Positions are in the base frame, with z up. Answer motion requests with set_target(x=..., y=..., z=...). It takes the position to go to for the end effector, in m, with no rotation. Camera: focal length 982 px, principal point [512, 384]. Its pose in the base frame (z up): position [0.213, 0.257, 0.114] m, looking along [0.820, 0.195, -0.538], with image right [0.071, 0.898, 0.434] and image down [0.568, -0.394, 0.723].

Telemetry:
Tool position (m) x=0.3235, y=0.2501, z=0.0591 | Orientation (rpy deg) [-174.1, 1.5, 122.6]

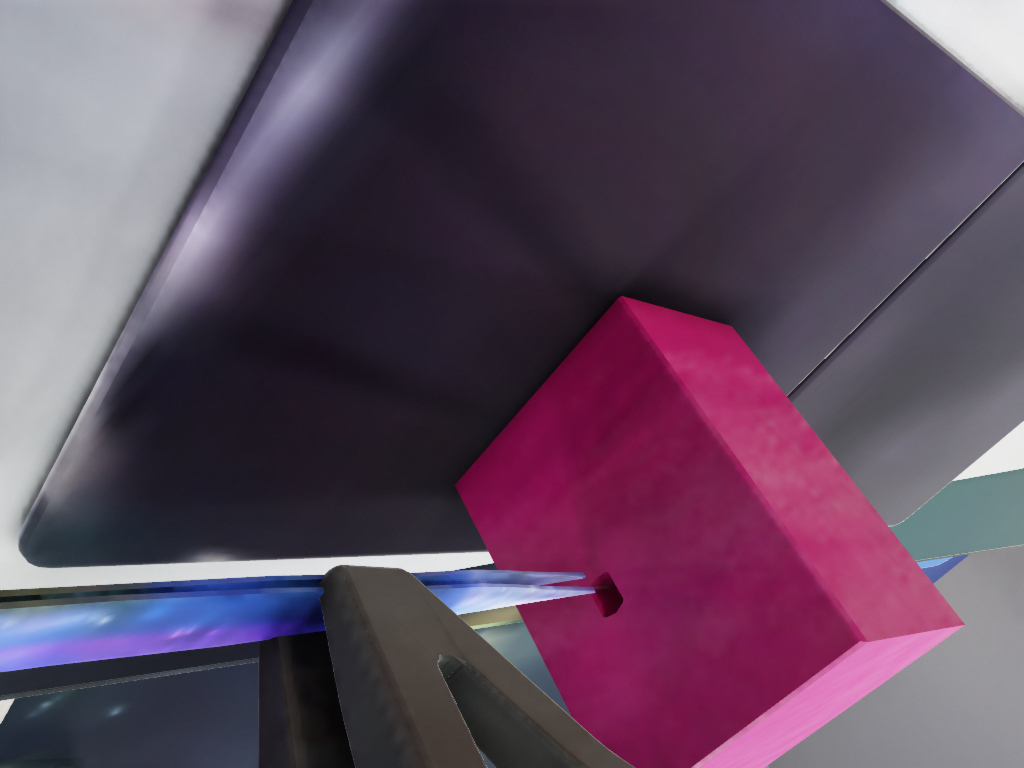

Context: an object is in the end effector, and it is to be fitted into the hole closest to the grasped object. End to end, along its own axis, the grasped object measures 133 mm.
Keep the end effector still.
set_target(x=0.3235, y=0.2501, z=0.0591)
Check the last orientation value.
[-174.1, 1.5, 122.6]
